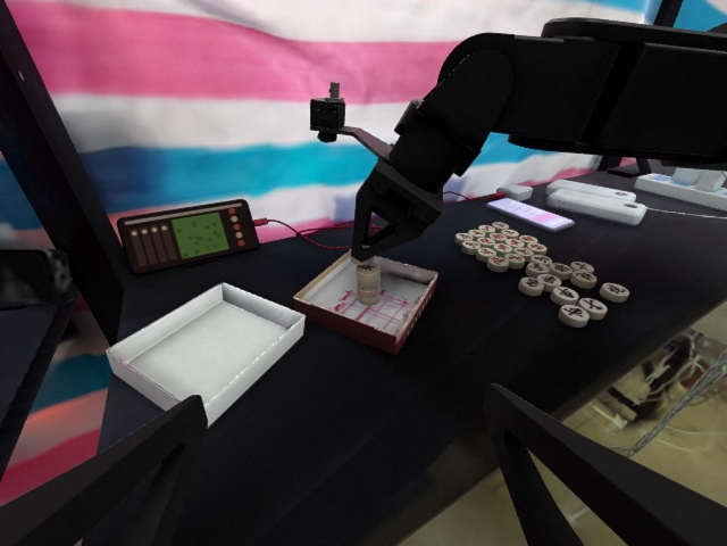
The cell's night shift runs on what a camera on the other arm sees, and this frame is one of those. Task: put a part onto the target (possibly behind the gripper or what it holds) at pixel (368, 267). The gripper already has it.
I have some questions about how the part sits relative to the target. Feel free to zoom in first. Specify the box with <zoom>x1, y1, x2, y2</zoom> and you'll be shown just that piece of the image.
<zoom>310, 210, 430, 330</zoom>
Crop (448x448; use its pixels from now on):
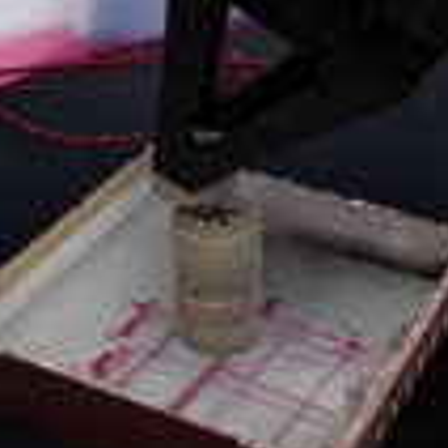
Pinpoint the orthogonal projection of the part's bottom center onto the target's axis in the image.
(215, 195)
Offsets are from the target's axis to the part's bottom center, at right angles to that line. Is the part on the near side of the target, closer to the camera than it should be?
No
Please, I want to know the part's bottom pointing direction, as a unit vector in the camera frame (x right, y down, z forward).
[-0.02, 0.84, 0.55]
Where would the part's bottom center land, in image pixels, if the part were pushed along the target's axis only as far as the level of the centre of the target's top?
(194, 200)
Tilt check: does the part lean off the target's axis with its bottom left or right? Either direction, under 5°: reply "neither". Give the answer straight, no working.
neither
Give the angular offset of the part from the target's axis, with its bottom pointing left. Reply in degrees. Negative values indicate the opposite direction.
1
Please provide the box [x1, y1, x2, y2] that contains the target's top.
[170, 190, 260, 238]
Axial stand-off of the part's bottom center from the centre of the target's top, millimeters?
6 mm
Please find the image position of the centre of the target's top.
(215, 213)
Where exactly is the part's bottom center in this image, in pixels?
(194, 182)
